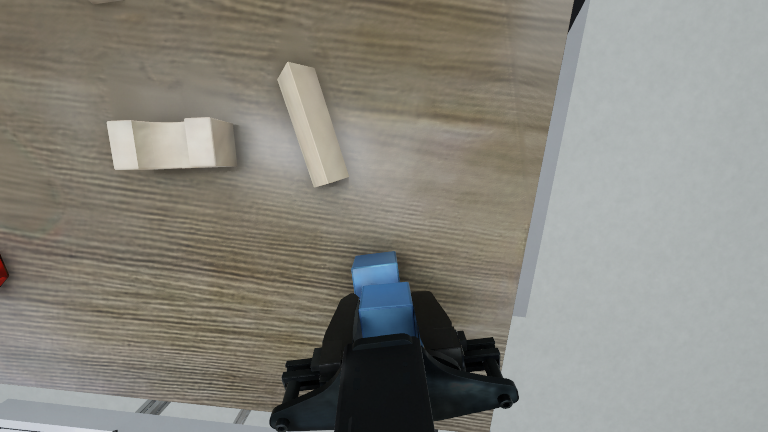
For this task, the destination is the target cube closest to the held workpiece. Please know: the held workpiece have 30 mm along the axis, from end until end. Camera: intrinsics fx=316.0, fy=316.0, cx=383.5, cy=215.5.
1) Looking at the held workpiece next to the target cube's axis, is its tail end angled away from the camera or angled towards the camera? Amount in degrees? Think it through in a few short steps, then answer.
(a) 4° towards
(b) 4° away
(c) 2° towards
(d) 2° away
Leading end at (387, 303)
20 mm back along its center line: (388, 321)
If it were straight, that would be at (388, 318)
The difference has a component of 2.2 px away from the camera
At about 1.65 px/mm, that's 2.2 / 1.65 = 1.3 mm
Its tail end leans asin(1.3 / 20) = 4° that way, so its leading end points towards the camera
Final answer: b
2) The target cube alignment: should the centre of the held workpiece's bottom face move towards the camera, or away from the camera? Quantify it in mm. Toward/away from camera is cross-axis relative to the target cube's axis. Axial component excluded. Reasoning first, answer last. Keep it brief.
Leading end at (387, 303), target cube at (377, 288)
Gap along the axis ≈ 3.1 mm
Pushed straight on, it lands at (387, 301)
Its miss has a component of 13.4 px away from the camera
Scale that way ≈ 1.48 px/mm
Offset = 13.4 / 1.48 = 9.1 mm
Final answer: towards, 9.1 mm
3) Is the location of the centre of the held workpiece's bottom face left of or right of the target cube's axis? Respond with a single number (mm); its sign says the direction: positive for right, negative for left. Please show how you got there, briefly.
Leading end at (387, 303), target cube at (377, 288)
Gap along the axis ≈ 3.1 mm
Pushed straight on, it lands at (387, 301)
Its miss has a component of 10.7 px right
Scale that way ≈ 1.56 px/mm
Offset = 10.7 / 1.56 = 6.9 mm
Final answer: 6.9
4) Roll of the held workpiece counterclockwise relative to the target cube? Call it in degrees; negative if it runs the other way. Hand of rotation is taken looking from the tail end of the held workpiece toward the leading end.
-1
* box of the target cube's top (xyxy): [350, 262, 403, 313]
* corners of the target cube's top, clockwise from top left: (350, 268), (397, 262), (403, 307), (356, 313)
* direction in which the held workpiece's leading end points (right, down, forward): [0.00, -0.22, 0.98]
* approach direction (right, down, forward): [0.00, -0.16, 0.99]
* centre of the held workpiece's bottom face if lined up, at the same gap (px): (376, 290)
